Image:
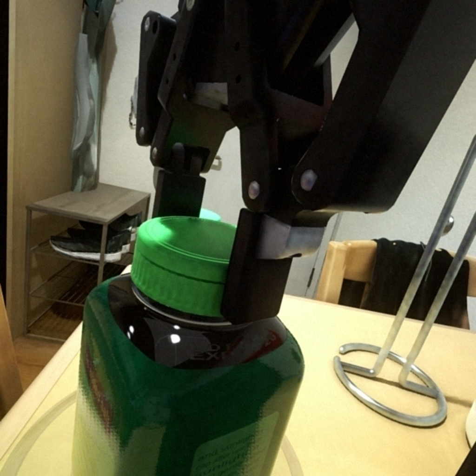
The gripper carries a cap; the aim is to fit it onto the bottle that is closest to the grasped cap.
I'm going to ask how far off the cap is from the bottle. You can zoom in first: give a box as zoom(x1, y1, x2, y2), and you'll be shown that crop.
zoom(120, 190, 350, 420)
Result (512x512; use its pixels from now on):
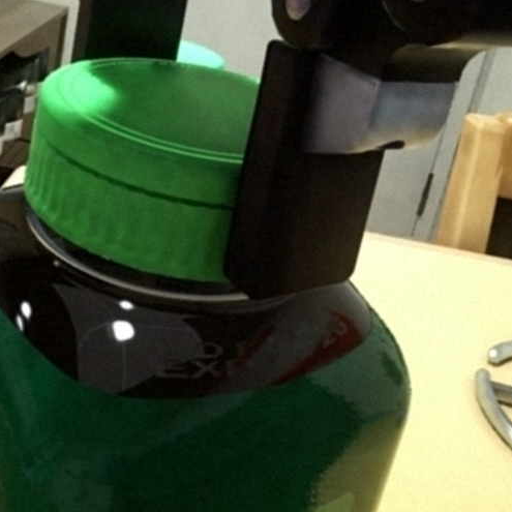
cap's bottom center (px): (186, 196)
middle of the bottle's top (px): (179, 204)
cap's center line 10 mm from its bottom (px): (196, 147)
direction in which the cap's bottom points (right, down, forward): [-0.21, 0.93, 0.29]
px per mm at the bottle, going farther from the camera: 2.3
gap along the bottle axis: 1.6 mm
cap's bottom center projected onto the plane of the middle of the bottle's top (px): (184, 203)
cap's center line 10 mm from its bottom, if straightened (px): (196, 147)

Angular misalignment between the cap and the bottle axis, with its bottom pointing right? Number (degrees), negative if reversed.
0

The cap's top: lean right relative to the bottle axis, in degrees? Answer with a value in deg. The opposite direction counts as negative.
0
